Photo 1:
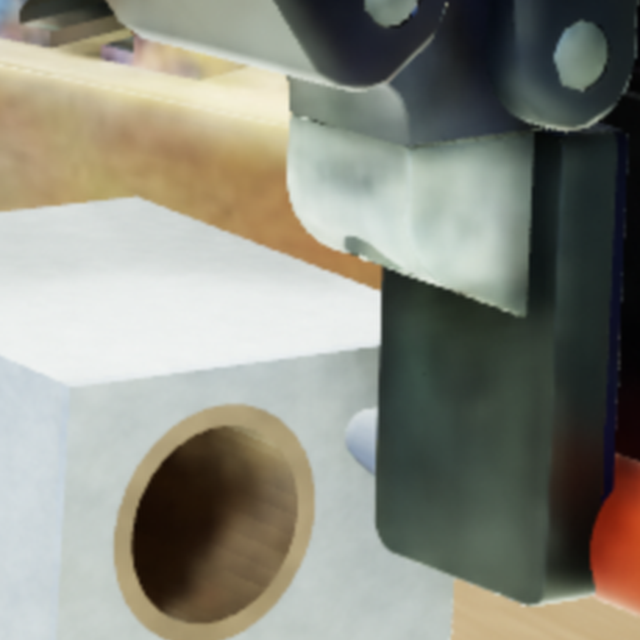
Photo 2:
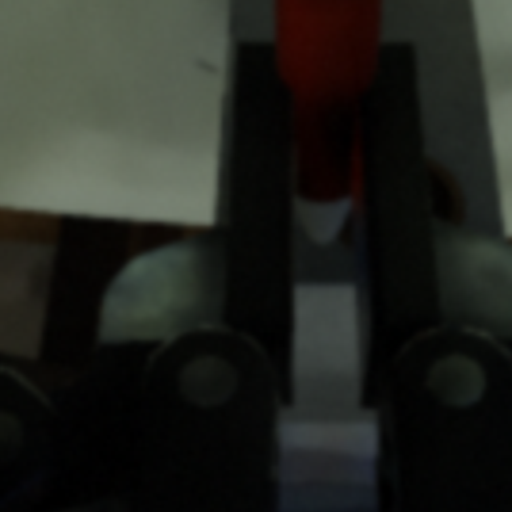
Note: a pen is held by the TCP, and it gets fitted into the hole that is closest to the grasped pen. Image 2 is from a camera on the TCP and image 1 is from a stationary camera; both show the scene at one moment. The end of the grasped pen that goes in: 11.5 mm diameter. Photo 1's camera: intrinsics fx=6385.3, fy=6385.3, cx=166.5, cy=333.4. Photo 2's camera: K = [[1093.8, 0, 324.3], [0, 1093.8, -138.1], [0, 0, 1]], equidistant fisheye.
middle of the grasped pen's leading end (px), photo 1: x=362, y=433
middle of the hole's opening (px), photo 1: x=215, y=525
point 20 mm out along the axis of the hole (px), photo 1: x=362, y=591
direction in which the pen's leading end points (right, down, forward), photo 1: [-0.58, -0.20, 0.79]
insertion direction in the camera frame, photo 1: [-0.58, -0.24, 0.78]
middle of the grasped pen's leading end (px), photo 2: x=322, y=231
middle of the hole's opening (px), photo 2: x=395, y=204
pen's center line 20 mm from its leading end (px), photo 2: x=323, y=149
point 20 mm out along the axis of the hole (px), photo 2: x=404, y=120
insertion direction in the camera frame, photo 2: [-0.01, 0.79, 0.61]
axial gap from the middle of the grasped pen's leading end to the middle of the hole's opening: 5.0 mm
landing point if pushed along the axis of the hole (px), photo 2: x=321, y=250
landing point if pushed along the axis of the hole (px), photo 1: x=326, y=418

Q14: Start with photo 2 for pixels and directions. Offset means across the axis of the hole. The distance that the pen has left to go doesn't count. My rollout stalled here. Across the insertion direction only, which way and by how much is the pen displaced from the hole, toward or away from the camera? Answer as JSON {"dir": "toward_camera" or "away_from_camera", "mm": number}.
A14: {"dir": "toward_camera", "mm": 8.7}

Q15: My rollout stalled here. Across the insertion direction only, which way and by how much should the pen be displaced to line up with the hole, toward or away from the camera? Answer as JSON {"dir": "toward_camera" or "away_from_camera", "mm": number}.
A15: {"dir": "away_from_camera", "mm": 8.7}

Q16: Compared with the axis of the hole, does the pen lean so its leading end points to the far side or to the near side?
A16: far side

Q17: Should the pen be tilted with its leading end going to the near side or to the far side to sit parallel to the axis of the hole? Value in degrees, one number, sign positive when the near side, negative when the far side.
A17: 2
